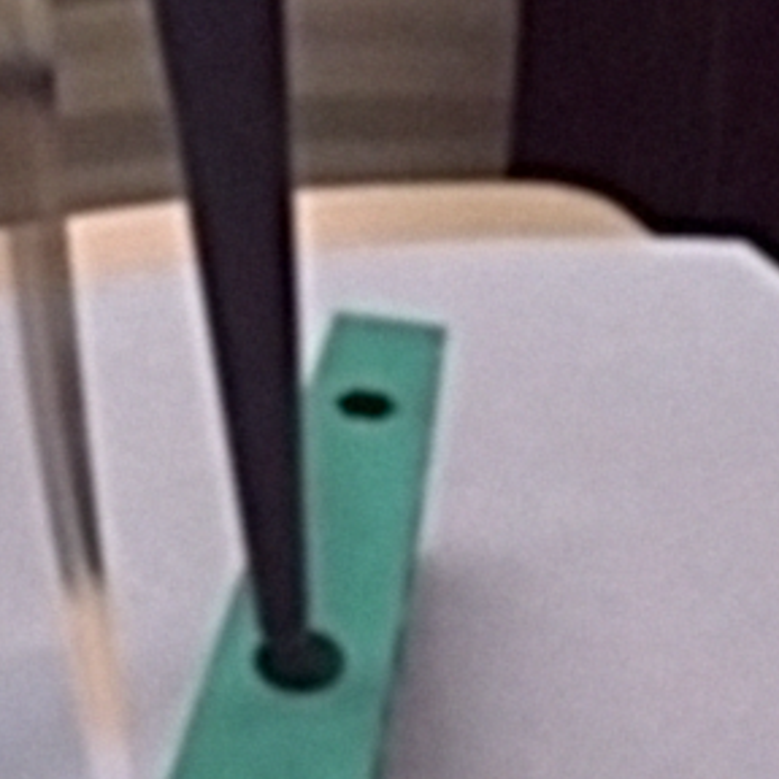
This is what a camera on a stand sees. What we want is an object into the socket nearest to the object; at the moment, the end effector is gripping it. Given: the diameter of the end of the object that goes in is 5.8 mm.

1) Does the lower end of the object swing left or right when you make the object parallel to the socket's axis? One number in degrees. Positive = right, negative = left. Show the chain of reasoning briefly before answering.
Lower end at (284, 637)
30 mm back along its center line: (252, 310)
If it were straight, that would be at (292, 291)
The difference has a component of 38.8 px left
At about 17.1 px/mm, that's 38.8 / 17.1 = 2.3 mm
Its back end leans asin(2.3 / 30) = 4° that way, so its lower end points right
Answer: -4
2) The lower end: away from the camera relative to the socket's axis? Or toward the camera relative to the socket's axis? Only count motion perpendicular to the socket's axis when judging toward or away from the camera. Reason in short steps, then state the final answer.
Lower end at (284, 637), socket at (299, 659)
Gap along the axis ≈ 5.0 mm
Pushed straight in, it lands at (283, 678)
Its miss has a component of 19.6 px toward the camera
Scale that way ≈ 8.73 px/mm
Offset = 19.6 / 8.73 = 2.2 mm
Answer: toward
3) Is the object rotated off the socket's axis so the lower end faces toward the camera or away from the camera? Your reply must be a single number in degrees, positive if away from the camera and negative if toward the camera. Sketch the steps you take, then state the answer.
If it were straight, the object would be seen about 44° from end-on
It's seen about 40° from end-on
Its back end leans 44 - 40 = 4° toward the camera, so its lower end points away from the camera
Answer: 4
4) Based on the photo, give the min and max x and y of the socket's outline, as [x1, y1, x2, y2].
[252, 626, 346, 695]
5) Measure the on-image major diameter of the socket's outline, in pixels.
95 px
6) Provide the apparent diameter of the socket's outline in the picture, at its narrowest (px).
69 px
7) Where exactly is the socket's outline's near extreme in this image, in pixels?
(298, 695)
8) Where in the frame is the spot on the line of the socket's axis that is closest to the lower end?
(301, 618)
